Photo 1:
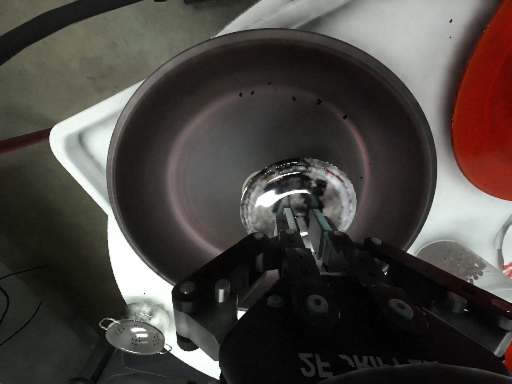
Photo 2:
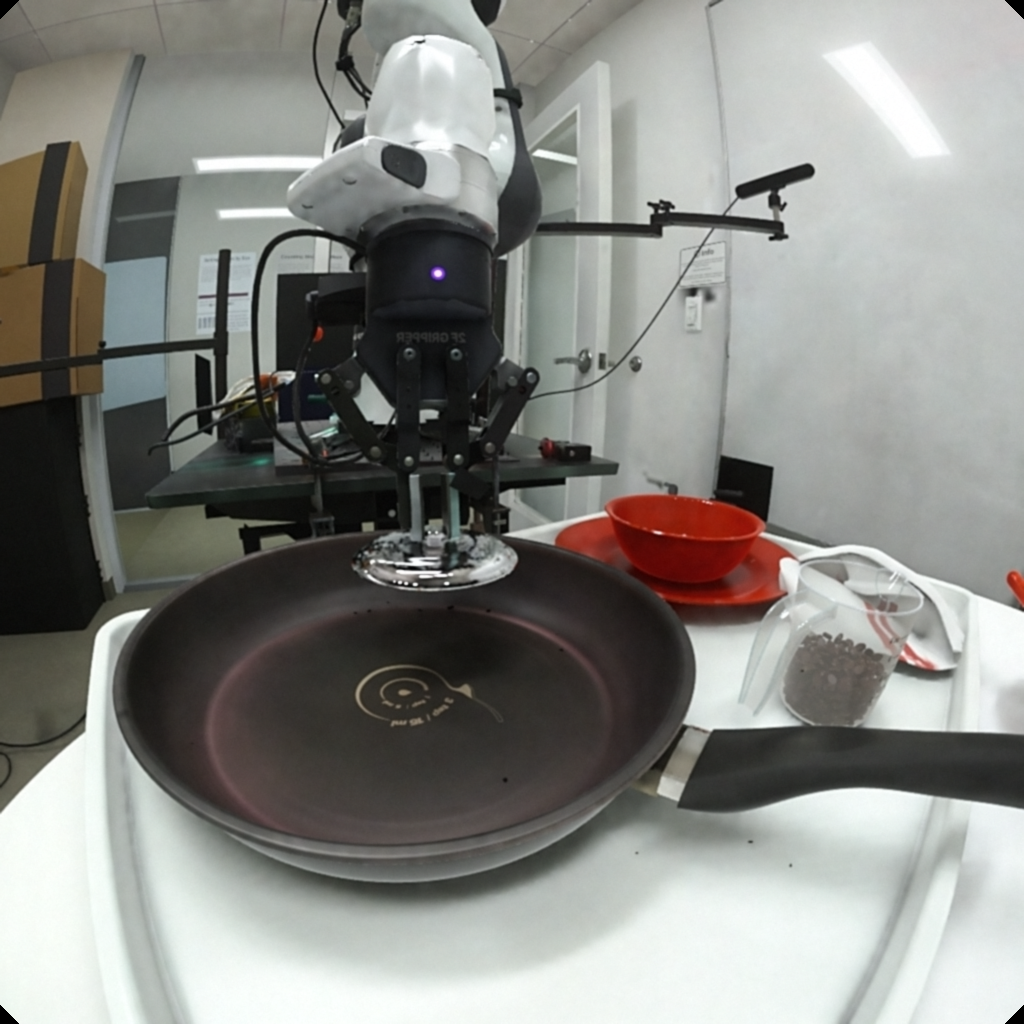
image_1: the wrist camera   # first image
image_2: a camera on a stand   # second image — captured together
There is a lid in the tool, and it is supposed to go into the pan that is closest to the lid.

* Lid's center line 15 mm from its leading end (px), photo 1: [299, 222]
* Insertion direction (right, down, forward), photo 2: [-0.03, 0.96, 0.26]
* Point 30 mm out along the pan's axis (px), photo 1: [267, 242]
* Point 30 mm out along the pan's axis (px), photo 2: [396, 562]
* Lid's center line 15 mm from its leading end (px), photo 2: [434, 533]
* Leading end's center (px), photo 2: [434, 558]
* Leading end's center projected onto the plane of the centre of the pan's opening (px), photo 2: [435, 590]

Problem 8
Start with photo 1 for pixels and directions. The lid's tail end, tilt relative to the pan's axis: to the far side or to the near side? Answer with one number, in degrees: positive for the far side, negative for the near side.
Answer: -1.0
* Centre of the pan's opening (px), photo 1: [266, 221]
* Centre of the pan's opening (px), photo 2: [399, 614]
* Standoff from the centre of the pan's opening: 20.5 mm
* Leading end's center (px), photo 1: [296, 211]

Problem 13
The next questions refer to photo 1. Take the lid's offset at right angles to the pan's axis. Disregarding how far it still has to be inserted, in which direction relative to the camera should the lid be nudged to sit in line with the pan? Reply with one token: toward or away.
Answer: away

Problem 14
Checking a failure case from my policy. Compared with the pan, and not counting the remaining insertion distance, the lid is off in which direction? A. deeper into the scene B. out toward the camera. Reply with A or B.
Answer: B
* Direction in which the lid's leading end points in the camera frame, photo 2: [-0.02, 0.97, 0.25]
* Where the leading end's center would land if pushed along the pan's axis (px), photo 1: [293, 199]

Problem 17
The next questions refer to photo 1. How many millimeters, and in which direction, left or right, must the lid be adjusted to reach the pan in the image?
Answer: 28.4 mm, left

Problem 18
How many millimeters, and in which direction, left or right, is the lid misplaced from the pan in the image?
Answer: 28.4 mm, right
